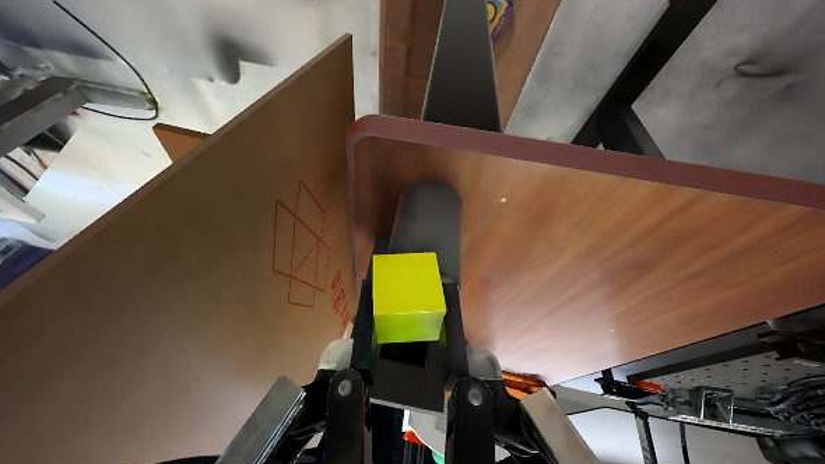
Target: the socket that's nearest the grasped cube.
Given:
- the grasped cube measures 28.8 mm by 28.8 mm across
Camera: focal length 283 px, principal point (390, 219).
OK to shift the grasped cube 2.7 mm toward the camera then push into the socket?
Not yet. That move goes the wrong way. Swing the grasped cube's back end 5 degrees toward the camera, pivoting on its leading end. Roll it 13 degrees clockwise, as seen from its back end. Shift the grasped cube 2.7 mm away from the camera. Then slide it straight in.
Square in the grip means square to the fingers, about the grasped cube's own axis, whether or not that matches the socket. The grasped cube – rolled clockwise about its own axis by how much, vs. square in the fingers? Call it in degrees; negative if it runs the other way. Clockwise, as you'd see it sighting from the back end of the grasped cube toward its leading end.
-6
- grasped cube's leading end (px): (405, 312)
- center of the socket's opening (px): (404, 336)
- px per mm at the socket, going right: 1.6
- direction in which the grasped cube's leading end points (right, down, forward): [0.02, 0.69, 0.72]
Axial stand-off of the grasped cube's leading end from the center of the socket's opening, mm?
Can't tell exactly from this far: probably 38 to 58 mm. A closer look would settle it.
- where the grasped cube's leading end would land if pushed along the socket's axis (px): (404, 340)
